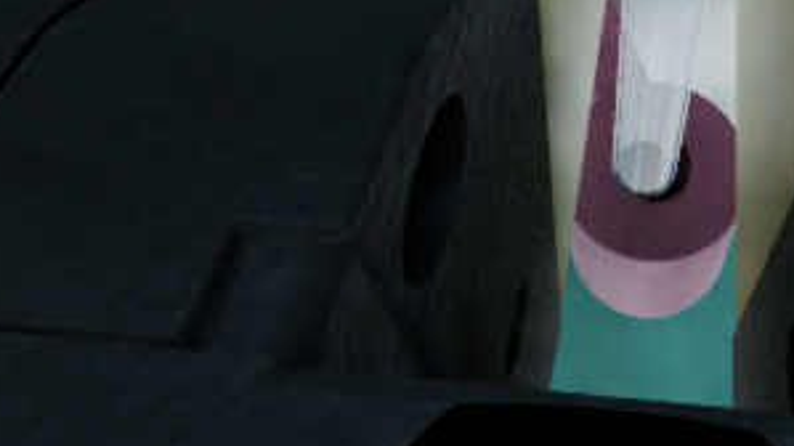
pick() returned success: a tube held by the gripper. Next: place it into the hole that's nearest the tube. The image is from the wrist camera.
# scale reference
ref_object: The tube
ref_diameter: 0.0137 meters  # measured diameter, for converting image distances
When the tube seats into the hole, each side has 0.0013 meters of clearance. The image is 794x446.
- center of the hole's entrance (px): [654, 164]
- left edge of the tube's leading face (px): [612, 163]
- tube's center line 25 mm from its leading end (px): [651, 109]
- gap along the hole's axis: 2.0 mm
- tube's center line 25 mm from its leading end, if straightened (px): [647, 113]
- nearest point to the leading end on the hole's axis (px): [654, 160]
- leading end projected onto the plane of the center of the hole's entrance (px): [644, 170]
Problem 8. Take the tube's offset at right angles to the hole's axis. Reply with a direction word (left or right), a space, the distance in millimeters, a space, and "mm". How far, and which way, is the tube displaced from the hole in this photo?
left 2.2 mm
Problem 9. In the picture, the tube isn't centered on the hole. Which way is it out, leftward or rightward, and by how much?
Leftward, 2.2 mm
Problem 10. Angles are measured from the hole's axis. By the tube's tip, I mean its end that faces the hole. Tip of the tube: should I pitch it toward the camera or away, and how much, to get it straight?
Away, 2.2°
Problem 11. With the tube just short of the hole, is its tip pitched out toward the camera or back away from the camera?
Out toward the camera
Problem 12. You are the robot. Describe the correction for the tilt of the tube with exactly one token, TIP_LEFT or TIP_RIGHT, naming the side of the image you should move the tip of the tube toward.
TIP_RIGHT
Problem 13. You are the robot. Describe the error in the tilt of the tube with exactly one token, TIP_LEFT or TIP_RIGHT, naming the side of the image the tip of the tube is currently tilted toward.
TIP_LEFT
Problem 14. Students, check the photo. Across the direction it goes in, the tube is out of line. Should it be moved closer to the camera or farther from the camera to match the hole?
Farther
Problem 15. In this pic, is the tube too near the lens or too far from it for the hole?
Too near
